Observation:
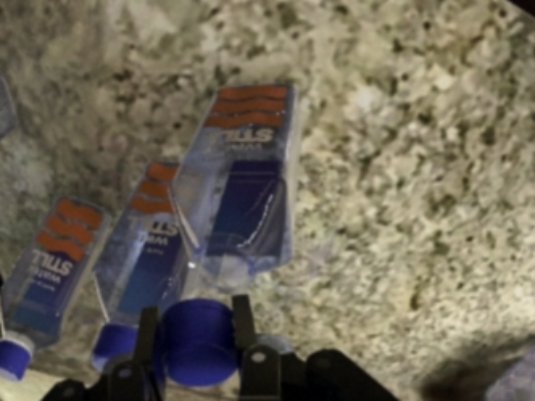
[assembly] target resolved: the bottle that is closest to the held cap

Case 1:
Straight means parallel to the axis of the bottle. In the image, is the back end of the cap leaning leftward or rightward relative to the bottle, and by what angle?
Rightward, 13°
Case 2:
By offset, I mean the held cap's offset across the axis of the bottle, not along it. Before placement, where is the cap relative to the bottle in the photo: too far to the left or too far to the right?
It's too far to the left.
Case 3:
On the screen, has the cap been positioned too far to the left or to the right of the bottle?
It has been positioned too far to the left.
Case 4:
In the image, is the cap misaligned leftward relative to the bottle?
Yes
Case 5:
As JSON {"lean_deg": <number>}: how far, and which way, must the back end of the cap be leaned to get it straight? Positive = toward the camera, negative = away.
{"lean_deg": -7}
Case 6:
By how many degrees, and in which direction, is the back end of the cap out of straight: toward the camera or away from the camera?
7°, toward the camera
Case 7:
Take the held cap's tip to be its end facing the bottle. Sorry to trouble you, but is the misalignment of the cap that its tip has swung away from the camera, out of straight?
Yes
